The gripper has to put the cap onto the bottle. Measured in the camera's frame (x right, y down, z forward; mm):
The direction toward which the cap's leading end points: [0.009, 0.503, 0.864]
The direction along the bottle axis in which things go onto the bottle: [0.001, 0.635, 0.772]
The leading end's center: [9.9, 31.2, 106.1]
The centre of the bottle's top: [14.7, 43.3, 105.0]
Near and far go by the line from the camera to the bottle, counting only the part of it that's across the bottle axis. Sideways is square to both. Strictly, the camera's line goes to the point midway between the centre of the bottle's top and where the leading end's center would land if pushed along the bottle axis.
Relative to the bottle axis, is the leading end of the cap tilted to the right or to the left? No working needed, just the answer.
Left
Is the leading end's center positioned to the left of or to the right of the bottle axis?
Left
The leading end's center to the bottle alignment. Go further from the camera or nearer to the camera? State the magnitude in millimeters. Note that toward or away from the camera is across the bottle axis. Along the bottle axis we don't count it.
8.0 mm nearer
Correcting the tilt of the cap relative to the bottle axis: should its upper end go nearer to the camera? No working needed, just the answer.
No
